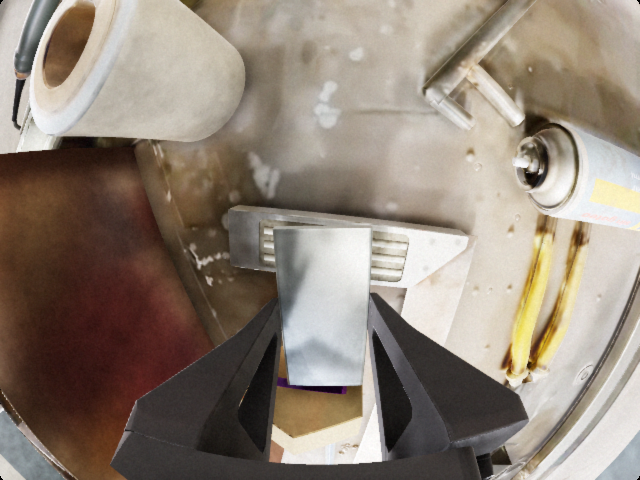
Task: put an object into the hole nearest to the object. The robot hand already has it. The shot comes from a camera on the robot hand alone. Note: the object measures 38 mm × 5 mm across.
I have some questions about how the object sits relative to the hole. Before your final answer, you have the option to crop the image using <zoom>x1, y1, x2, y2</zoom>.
<zoom>200, 160, 480, 440</zoom>
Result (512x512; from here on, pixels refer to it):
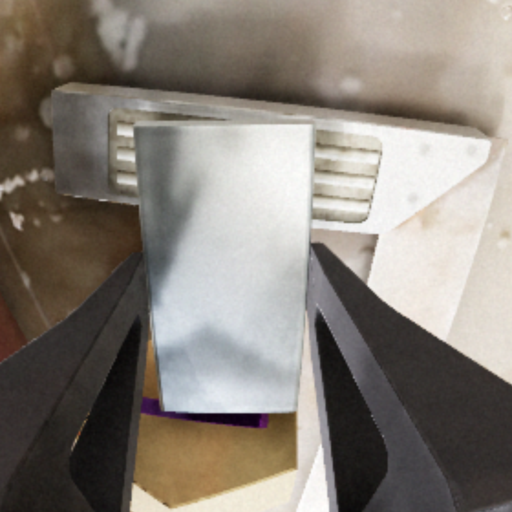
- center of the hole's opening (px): [193, 412]
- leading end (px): [228, 406]
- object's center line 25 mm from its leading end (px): [227, 338]
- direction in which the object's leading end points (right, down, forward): [0.02, 0.96, 0.27]
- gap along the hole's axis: 6.0 mm
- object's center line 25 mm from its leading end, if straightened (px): [234, 337]
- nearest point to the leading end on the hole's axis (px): [193, 398]
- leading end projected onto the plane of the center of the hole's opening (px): [227, 420]
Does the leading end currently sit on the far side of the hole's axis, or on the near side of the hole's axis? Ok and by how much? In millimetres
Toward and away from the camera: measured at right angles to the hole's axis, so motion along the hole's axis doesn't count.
2.6 mm to the near side
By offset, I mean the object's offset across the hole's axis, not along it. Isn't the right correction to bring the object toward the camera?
No
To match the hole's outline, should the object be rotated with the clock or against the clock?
with
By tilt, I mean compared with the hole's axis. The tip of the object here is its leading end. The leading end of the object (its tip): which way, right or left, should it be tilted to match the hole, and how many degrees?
Left, 4°
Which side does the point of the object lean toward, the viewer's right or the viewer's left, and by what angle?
The viewer's right, 4°
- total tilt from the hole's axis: 4 deg
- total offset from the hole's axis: 10.2 mm
